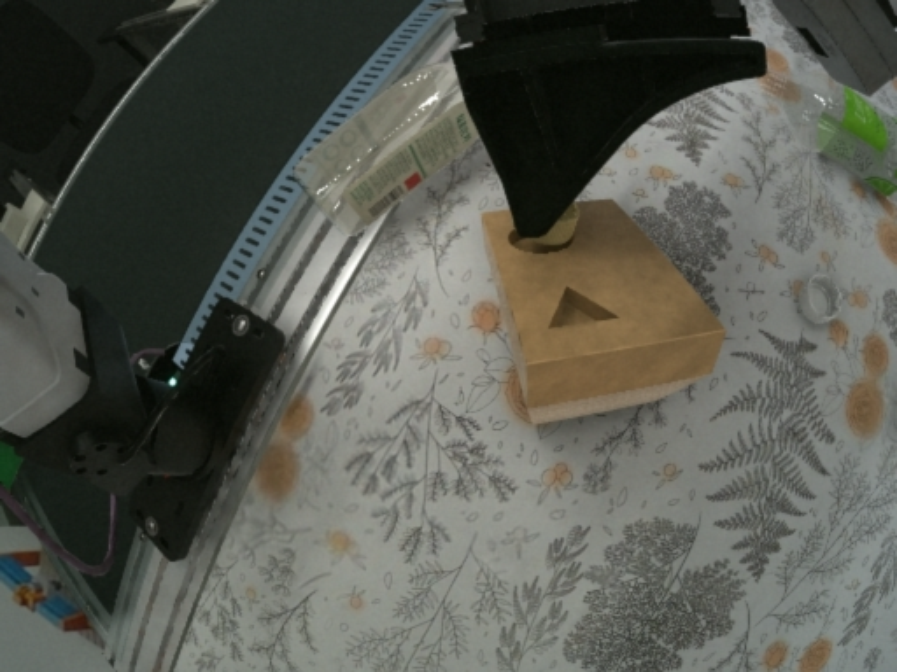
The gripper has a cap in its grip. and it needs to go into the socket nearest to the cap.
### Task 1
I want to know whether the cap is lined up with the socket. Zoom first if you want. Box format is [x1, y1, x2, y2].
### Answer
[450, 160, 630, 340]
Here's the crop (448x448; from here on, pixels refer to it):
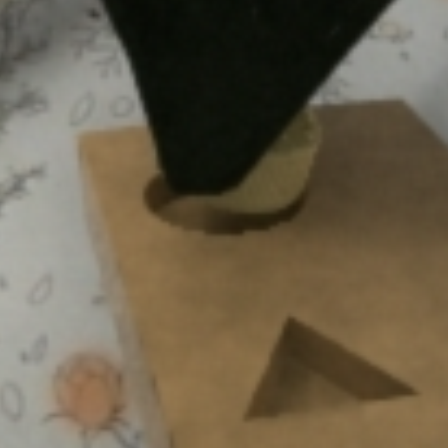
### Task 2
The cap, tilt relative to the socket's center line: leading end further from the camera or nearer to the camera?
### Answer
Further
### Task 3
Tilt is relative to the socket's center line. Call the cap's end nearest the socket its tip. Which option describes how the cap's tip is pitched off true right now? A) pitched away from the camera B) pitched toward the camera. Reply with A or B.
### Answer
A
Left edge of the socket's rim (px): (143, 194)
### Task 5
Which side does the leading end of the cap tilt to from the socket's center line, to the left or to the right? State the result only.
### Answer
Left
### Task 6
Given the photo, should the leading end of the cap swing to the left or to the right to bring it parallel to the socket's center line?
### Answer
Right
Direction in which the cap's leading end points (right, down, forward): [-0.10, 0.67, 0.73]
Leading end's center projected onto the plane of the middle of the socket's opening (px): (226, 191)
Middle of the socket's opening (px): (225, 192)
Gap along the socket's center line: 5 mm
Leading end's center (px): (226, 171)
